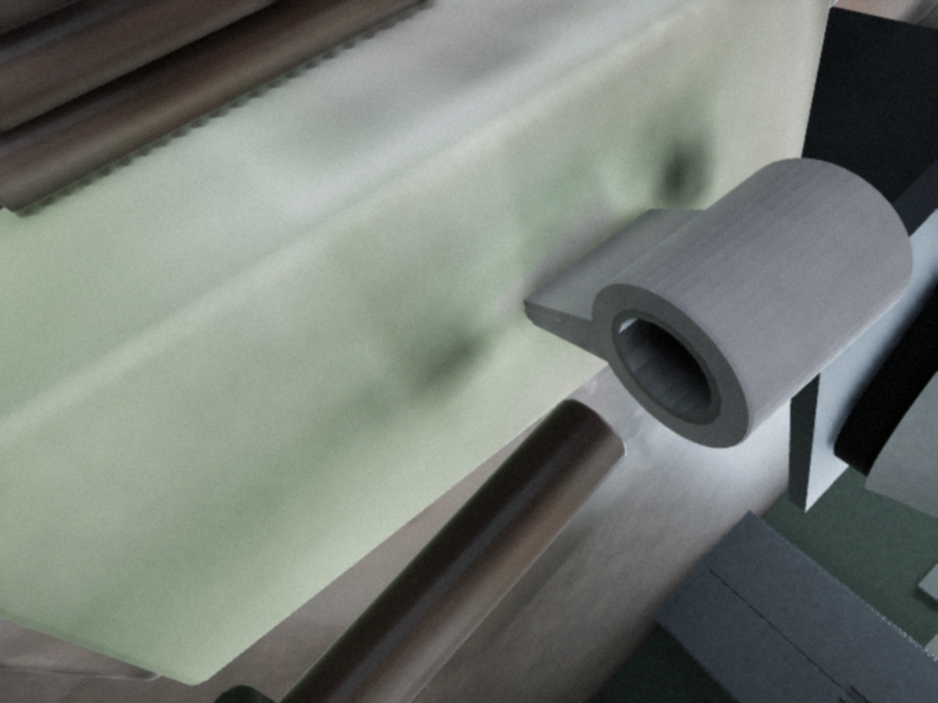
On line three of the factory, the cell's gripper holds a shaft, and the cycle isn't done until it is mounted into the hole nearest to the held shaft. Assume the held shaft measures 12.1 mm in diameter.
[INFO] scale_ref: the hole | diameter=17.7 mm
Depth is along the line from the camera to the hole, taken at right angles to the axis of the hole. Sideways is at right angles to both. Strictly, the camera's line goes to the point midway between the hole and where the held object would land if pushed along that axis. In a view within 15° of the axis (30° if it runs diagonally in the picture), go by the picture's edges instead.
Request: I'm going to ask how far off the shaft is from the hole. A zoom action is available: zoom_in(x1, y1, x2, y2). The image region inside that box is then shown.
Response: zoom_in(400, 170, 840, 610)
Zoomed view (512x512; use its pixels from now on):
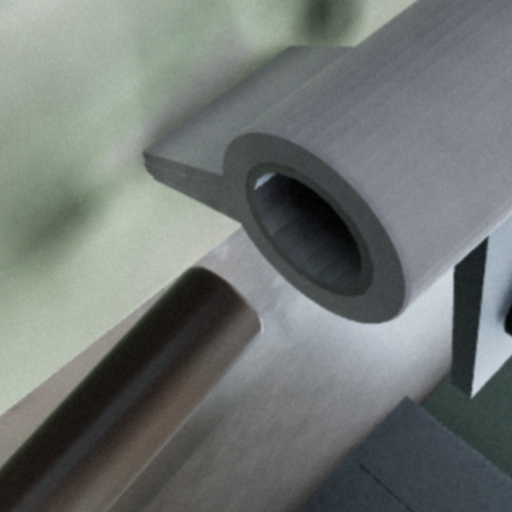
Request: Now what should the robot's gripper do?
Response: Tilt the shaft's back end 8° toward the top of the picture and 5° to the near side, pivoting on its leading end. Then guide it straight in.
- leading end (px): [228, 296]
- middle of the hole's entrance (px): [304, 230]
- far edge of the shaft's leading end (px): [218, 304]
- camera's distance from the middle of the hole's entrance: 10.0 cm
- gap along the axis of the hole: 14.0 mm
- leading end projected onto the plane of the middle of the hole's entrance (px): [307, 232]
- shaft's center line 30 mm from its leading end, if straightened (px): [35, 454]
